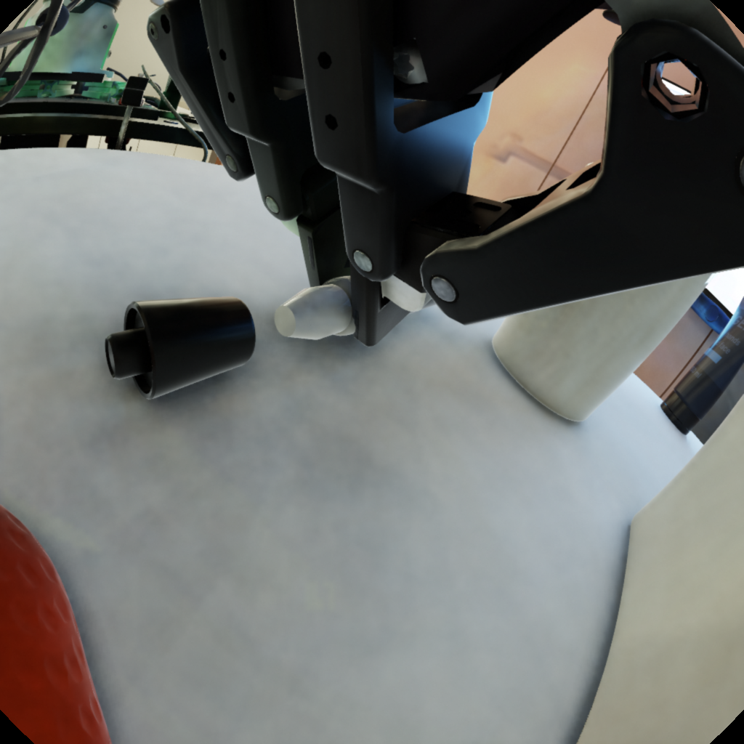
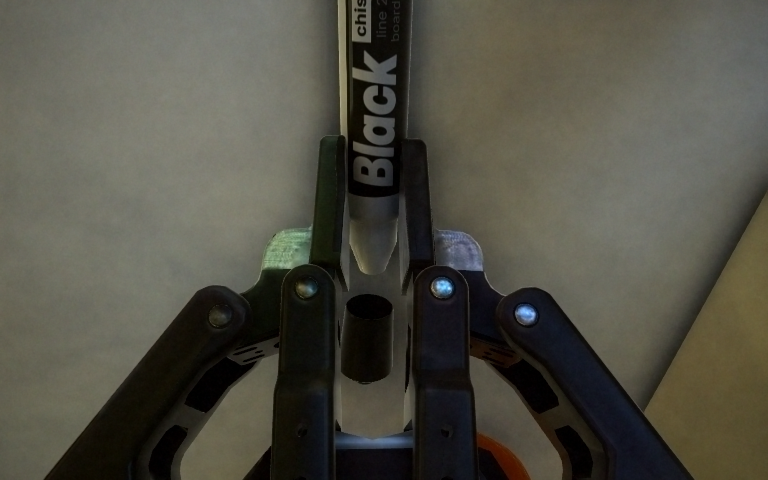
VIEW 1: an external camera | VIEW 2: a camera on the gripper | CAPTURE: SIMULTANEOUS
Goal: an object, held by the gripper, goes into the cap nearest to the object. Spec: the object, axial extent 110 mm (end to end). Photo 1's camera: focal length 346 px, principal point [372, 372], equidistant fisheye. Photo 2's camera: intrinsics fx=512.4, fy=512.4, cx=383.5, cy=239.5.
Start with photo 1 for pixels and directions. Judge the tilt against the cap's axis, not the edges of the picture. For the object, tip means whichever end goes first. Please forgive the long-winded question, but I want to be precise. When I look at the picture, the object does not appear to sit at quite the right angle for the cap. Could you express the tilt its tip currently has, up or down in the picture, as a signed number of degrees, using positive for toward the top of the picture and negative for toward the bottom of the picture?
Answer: -5°
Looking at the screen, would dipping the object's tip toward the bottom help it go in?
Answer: No
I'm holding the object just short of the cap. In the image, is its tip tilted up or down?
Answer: Down
